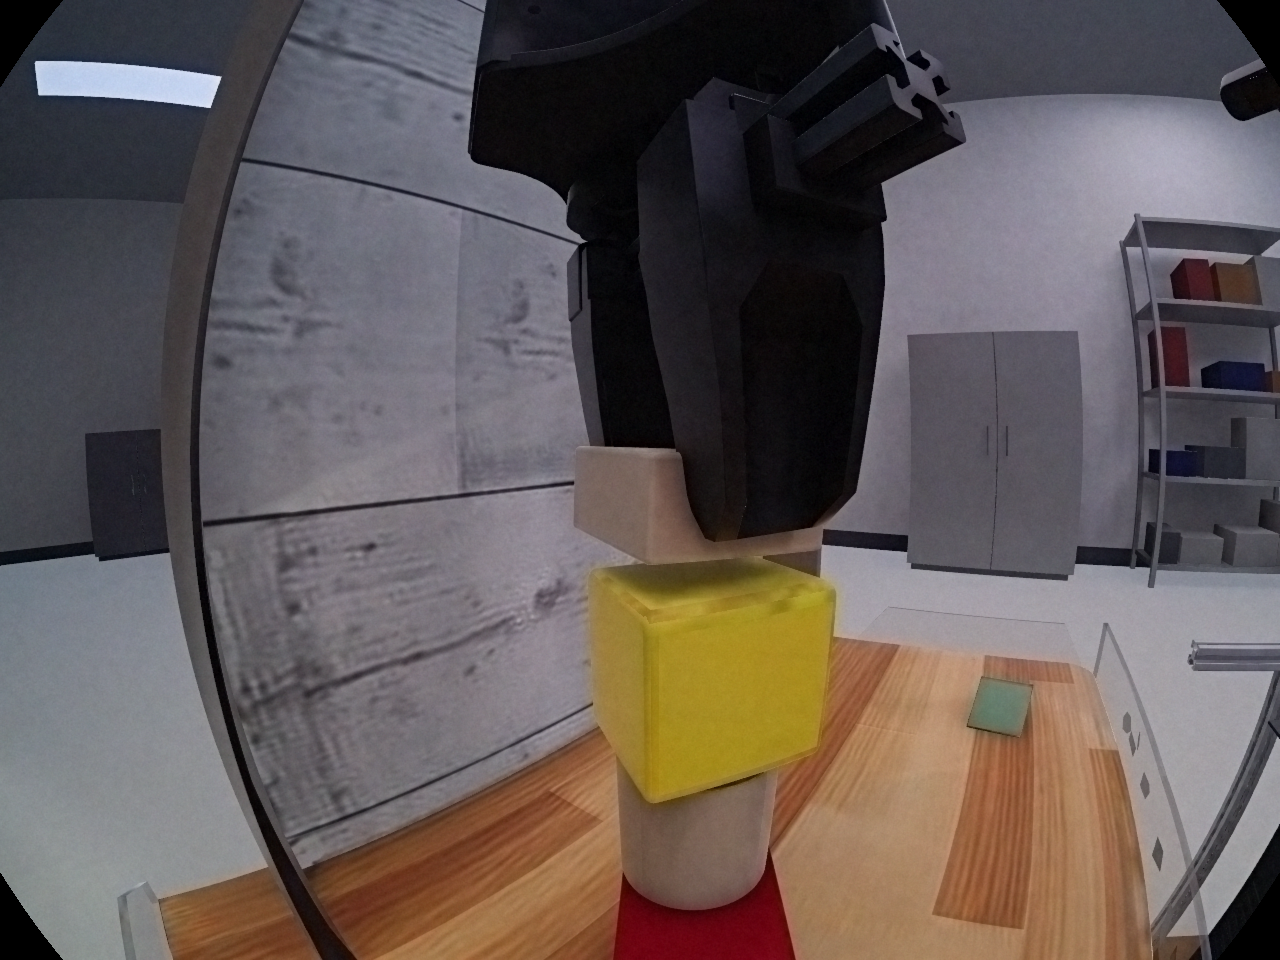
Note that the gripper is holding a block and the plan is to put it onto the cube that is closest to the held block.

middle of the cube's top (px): (705, 573)
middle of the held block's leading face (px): (690, 540)
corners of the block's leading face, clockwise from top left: (571, 528), (716, 523), (823, 551), (646, 567)
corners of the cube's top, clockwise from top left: (588, 563), (742, 547), (840, 582), (646, 615)
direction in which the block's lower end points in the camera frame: [-0.04, 1.00, 0.06]
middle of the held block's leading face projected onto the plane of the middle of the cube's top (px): (690, 567)

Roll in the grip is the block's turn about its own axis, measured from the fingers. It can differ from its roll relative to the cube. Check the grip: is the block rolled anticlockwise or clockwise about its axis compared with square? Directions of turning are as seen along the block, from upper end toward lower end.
anticlockwise

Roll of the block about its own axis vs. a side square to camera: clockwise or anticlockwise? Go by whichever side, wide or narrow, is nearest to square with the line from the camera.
anticlockwise

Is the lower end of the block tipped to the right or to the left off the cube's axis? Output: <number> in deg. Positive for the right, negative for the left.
-3

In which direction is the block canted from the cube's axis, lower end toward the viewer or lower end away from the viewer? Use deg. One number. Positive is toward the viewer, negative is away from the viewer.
+1

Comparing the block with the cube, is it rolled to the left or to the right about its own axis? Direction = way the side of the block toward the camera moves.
right

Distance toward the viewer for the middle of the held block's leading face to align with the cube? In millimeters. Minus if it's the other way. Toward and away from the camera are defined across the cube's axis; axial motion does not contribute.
+4.1

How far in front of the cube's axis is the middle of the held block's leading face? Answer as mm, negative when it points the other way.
-4.1
